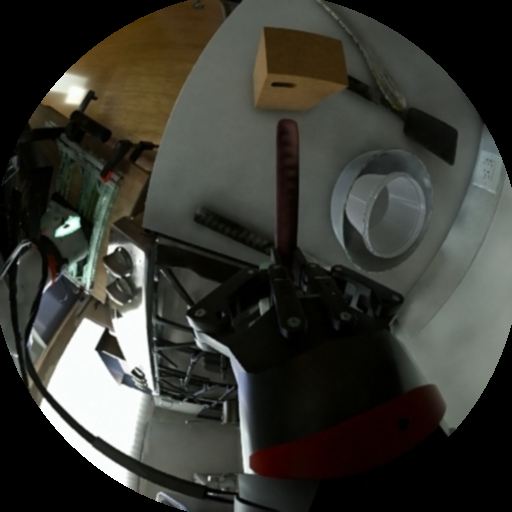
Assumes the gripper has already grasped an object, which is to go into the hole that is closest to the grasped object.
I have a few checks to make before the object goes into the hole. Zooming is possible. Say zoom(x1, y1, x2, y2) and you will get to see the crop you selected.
zoom(200, 60, 340, 200)
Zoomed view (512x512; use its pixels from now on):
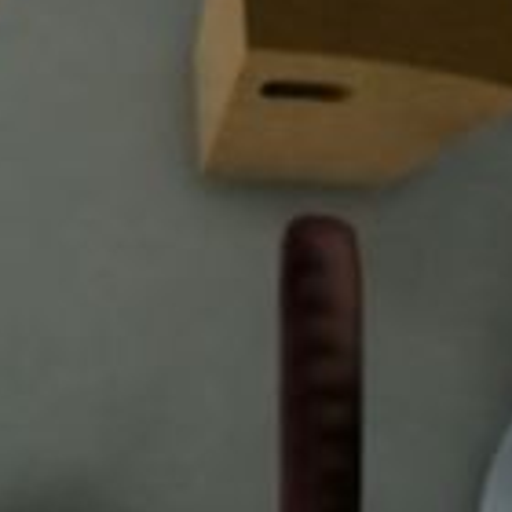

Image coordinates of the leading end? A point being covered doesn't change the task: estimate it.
(316, 218)

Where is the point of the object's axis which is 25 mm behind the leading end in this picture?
(320, 319)

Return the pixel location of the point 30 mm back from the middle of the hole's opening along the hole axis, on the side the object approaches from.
(313, 205)

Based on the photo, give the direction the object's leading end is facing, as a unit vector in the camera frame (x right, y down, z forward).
[-0.04, -0.90, -0.43]

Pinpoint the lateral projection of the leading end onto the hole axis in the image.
(314, 217)

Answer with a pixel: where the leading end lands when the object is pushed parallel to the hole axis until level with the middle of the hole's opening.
(309, 91)

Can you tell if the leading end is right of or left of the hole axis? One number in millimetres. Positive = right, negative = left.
0.5

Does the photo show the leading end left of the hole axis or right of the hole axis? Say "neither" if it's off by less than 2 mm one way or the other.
neither

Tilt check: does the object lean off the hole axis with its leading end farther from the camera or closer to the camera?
farther

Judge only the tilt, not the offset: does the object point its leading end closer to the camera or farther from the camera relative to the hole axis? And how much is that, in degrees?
5° farther

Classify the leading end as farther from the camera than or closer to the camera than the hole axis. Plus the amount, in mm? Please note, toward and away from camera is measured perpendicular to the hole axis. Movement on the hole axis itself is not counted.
Can't tell exactly from this view: probably between 1.0 mm closer and 9.0 mm farther. I'd look again from closer, or from another side.
